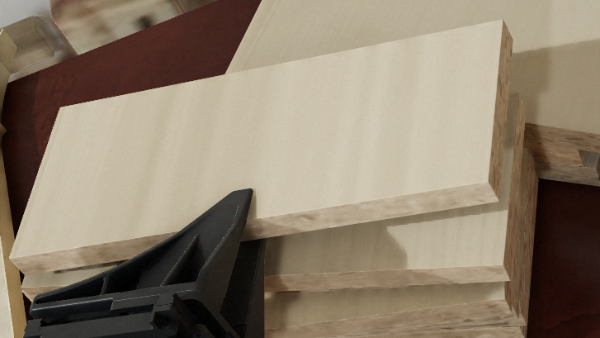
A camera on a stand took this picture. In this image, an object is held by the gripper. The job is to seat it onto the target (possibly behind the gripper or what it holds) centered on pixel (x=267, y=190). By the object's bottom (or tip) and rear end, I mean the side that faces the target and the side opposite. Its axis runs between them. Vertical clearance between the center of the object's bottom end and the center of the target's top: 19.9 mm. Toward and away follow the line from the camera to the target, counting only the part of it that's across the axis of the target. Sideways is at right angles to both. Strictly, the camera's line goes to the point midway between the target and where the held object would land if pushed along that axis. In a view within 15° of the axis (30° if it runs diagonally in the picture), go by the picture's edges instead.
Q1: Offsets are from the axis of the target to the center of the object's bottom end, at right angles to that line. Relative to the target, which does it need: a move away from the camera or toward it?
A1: toward

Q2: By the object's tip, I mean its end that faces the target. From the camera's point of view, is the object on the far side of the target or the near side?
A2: The far side

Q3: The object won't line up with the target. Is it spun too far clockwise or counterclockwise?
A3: It's spun 2° too far counterclockwise.

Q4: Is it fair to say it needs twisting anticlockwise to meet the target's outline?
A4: No

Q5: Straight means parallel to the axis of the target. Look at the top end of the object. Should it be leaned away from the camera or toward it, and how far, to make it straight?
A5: Toward the camera, 7 degrees

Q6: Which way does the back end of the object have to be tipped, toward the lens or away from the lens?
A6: Toward the lens

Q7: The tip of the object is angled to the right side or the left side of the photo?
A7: It is angled to the right side.

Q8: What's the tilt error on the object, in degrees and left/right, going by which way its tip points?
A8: 2° right

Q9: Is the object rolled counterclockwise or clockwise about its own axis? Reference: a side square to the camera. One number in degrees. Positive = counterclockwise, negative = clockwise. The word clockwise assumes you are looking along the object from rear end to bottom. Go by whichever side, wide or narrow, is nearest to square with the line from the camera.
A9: -36

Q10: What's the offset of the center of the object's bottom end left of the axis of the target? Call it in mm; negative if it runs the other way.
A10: -8.3
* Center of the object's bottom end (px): (265, 159)
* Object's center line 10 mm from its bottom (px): (257, 148)
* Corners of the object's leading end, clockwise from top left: (74, 124), (513, 39), (499, 201), (25, 275)
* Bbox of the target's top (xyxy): [19, 91, 520, 288]
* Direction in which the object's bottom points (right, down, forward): [0.36, 0.63, 0.69]
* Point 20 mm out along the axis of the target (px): (254, 170)
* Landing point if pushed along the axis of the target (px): (278, 179)
